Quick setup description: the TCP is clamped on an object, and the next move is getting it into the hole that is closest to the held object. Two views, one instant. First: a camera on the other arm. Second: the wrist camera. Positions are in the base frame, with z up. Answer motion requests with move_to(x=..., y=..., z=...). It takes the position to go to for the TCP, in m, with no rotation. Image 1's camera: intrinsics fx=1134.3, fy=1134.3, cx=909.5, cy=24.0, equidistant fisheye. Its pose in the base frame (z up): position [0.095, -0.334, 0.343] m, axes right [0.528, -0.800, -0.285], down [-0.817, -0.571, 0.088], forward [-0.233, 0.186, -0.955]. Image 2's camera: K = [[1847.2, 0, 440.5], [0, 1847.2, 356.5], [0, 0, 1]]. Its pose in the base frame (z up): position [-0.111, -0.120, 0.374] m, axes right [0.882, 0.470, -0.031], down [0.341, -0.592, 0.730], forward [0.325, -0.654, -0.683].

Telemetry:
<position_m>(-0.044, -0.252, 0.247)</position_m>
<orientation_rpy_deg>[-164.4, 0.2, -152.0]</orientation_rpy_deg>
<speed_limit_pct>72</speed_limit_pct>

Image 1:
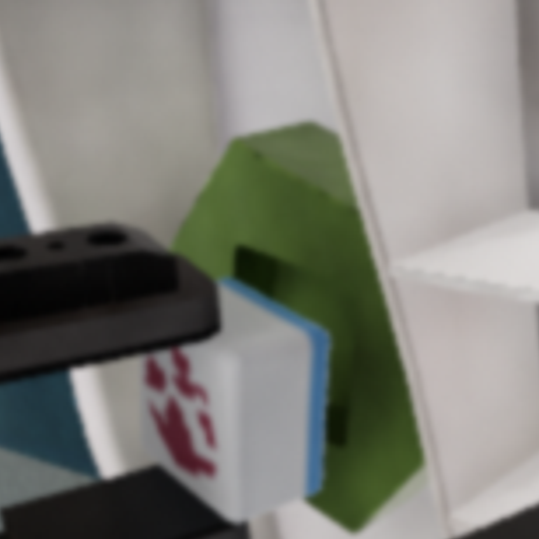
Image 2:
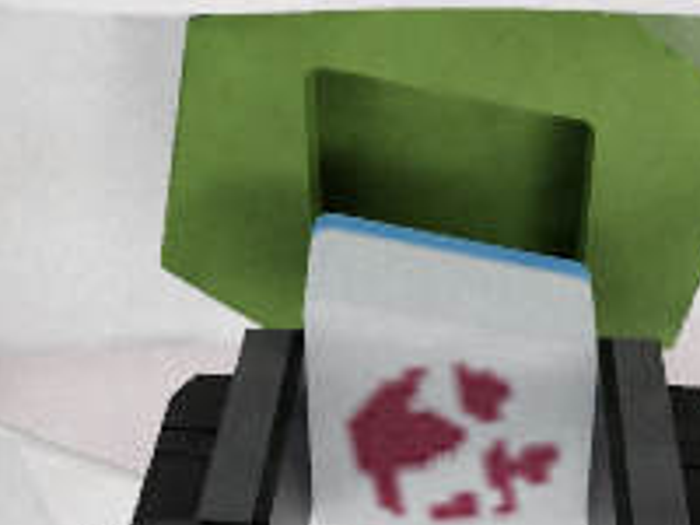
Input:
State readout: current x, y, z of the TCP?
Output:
(-0.044, -0.252, 0.247)

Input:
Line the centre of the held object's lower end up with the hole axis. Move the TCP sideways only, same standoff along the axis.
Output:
move_to(x=-0.049, y=-0.243, z=0.247)

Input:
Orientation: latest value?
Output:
[-164.4, 0.2, -152.0]
